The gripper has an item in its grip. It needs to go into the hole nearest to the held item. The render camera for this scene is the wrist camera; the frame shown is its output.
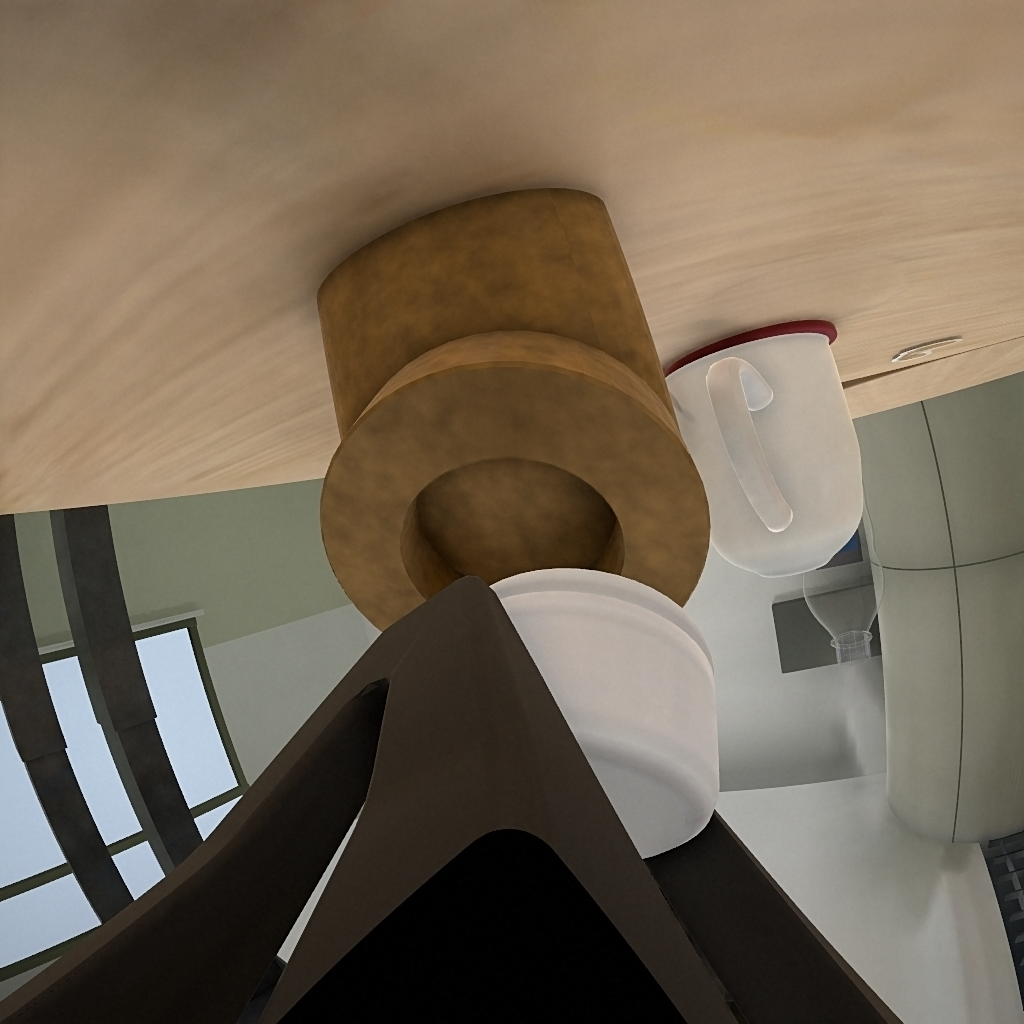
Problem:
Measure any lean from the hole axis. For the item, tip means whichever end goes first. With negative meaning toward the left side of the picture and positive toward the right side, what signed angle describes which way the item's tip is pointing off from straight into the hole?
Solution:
+8.5°

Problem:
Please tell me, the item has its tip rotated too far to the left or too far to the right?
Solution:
Too far to the right.

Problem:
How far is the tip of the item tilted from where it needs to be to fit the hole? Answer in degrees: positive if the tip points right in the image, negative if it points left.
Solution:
+8.5°

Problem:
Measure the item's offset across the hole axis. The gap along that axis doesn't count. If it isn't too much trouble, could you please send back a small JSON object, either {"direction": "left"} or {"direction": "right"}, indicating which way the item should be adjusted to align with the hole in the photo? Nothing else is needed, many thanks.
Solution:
{"direction": "left"}

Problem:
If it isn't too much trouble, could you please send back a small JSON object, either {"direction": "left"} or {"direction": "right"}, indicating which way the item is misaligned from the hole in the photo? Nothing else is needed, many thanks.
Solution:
{"direction": "right"}

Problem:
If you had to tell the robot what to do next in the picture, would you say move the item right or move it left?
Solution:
I'd say move it left.
